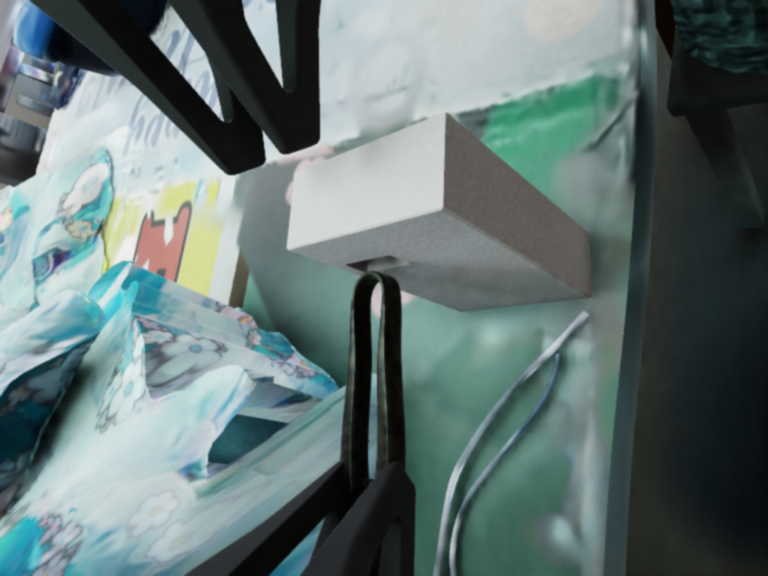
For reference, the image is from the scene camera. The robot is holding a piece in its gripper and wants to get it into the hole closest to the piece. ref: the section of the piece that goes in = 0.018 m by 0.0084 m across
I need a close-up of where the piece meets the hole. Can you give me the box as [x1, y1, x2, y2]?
[200, 240, 480, 520]
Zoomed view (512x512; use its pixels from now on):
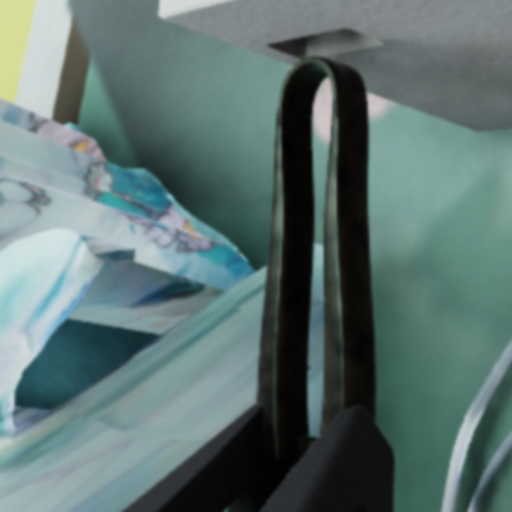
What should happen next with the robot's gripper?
Roll the piece 4° clockwise, as seen from its back end. Then slide it straight in.
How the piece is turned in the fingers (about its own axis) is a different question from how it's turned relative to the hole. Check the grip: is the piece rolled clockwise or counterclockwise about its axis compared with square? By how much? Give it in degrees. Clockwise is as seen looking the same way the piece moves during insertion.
Counterclockwise, 11°
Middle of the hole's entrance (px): (324,44)
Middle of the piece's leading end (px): (322,60)
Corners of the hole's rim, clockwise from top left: (263,45), (347,27), (386,44), (303,60)
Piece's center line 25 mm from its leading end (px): (319,189)
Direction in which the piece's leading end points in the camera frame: [0.02, -0.97, 0.22]
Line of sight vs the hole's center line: 73°
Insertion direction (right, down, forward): [0.05, -0.97, 0.25]
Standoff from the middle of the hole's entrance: 3.0 mm
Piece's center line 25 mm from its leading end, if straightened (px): (315,189)
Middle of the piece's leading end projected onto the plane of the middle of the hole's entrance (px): (323,44)
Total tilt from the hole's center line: 3°
